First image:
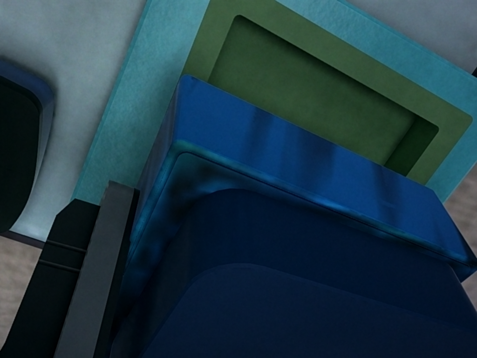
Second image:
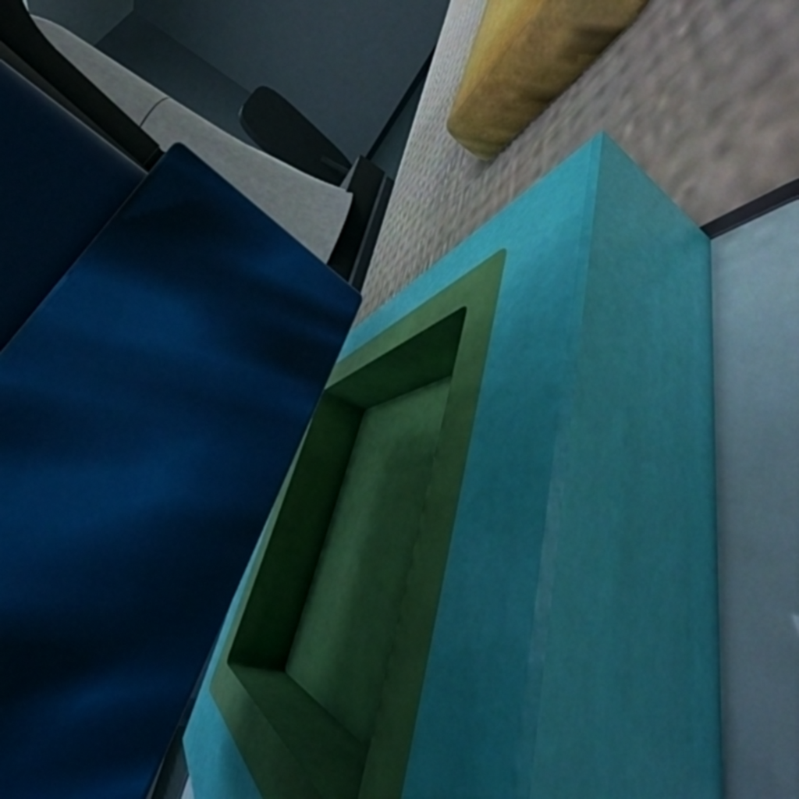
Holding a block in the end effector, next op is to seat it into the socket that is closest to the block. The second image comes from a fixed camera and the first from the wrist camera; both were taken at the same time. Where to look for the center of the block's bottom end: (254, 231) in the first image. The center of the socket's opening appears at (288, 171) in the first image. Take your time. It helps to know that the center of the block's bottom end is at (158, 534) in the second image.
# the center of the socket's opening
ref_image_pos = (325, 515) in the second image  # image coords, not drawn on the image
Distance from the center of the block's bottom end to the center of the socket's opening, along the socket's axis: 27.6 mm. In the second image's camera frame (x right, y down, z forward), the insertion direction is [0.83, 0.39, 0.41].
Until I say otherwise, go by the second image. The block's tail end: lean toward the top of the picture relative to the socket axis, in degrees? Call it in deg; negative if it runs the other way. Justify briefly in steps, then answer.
Leading end at (158, 534)
10 mm back along its center line: (85, 510)
If it were straight, that would be at (81, 515)
The difference has a component of 6.9 px toward the top of the picture
At about 8.23 px/mm, that's 6.9 / 8.23 = 0.8 mm
Its tail end leans asin(0.8 / 10) = 5° that way, so its leading end points toward the bottom of the picture
Answer: 5
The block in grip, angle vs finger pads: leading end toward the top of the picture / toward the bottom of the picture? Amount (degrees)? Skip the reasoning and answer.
0 degrees
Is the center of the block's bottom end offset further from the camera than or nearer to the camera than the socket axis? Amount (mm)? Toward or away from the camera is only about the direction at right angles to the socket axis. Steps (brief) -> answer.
The second image: leading end at (158, 534), socket at (325, 515)
The first image: leading end at (254, 231), socket at (288, 171)
Let g be the gap along the axis, d the offset away from the second image's camera, and s the offset downward in the second image
s ≈ 10.1 mm
In the second image it looks 22.2 mm out along the axis: 0.93 g + 0.35 d - 0.02 s = 22.2
In the first image it looks -13.9 mm across the axis (right is positive): 0.78 d - 0.63 s = -13.9
Solving: g = 27.7 mm, d = -9.7 mm
Answer: 9.7 mm nearer
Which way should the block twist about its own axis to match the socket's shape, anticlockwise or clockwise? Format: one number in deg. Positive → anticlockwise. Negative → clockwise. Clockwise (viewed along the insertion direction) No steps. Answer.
0
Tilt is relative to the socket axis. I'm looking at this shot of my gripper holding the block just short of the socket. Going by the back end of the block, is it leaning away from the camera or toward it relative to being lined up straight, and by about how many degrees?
Toward the camera, 11°
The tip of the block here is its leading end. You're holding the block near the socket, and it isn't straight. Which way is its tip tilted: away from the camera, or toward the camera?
away
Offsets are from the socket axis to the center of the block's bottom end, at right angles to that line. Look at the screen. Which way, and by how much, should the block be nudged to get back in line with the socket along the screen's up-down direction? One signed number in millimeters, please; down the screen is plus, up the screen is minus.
-10.1 mm
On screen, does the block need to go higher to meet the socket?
Yes
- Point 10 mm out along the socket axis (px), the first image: (294, 185)
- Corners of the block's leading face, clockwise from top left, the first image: (184, 71), (440, 186), (297, 327), (91, 271)
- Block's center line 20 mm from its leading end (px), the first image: (262, 295)
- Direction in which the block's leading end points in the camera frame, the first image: [-0.05, -0.62, 0.79]
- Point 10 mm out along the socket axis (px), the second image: (278, 500)
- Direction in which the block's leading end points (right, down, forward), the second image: [0.69, 0.49, 0.54]
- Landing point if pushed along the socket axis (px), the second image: (327, 576)
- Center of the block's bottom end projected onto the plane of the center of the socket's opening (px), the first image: (245, 183)
